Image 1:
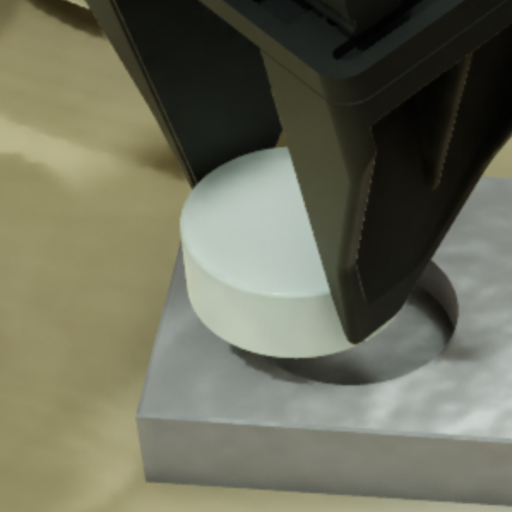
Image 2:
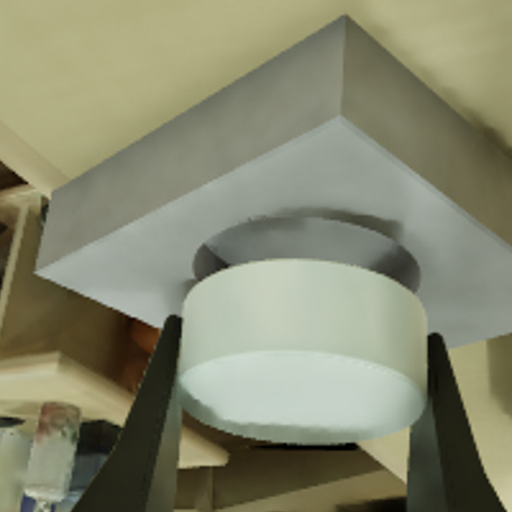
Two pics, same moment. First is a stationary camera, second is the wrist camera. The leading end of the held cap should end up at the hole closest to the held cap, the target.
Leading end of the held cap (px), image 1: (299, 279)
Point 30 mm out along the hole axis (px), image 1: (350, 198)
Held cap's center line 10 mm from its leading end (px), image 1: (297, 243)
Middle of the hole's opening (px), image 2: (306, 277)
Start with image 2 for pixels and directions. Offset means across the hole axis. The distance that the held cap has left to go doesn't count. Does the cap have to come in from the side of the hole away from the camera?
No
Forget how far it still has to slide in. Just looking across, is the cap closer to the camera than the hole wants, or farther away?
closer
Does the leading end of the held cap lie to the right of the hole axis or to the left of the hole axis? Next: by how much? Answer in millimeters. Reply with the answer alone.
0.1 mm right
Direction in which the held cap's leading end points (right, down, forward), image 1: [-0.09, 0.66, 0.74]
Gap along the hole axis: 15.6 mm
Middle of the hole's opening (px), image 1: (350, 305)
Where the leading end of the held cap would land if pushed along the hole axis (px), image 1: (301, 333)
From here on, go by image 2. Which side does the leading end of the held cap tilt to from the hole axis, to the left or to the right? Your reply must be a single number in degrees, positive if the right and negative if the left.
-0.7
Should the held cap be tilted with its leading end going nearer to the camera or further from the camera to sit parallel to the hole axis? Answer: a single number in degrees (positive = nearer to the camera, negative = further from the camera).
1.2
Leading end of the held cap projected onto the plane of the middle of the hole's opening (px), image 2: (308, 245)
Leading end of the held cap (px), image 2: (304, 318)
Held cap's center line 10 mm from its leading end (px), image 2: (301, 369)
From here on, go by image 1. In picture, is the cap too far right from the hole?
No
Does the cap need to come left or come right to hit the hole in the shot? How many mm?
Right, 10.3 mm
